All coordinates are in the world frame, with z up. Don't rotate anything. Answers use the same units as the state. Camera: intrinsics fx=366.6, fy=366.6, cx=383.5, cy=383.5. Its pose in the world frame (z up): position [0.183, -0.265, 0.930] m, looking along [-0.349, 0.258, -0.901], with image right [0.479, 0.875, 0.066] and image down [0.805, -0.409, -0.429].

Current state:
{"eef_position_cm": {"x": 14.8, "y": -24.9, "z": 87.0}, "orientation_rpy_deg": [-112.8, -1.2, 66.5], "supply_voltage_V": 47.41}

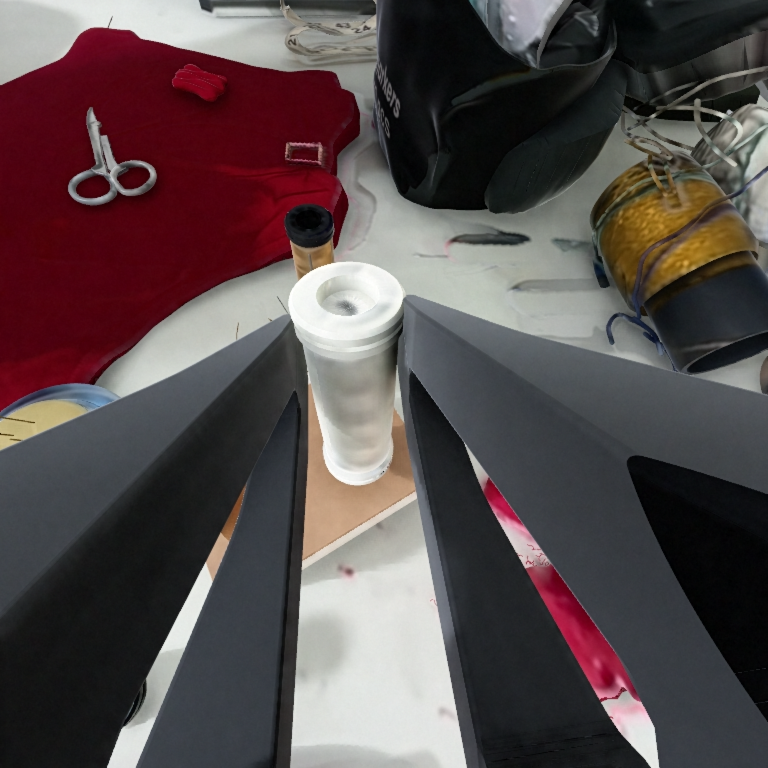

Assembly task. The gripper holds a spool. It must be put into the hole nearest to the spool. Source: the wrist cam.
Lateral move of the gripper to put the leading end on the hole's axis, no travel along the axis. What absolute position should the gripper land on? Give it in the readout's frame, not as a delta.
{"x": 14.3, "y": -24.7, "z": 87.0}

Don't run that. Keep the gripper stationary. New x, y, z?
{"x": 14.8, "y": -24.9, "z": 87.0}
